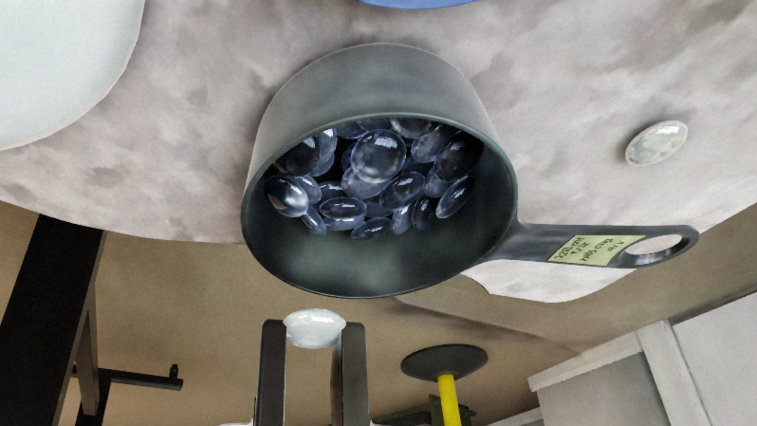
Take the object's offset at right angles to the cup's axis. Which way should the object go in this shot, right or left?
It should go right.
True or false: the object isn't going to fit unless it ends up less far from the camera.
False
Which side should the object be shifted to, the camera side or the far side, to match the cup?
The far side, 12.5 mm.
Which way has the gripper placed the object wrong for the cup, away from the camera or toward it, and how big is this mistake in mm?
Toward the camera, 12.5 mm.
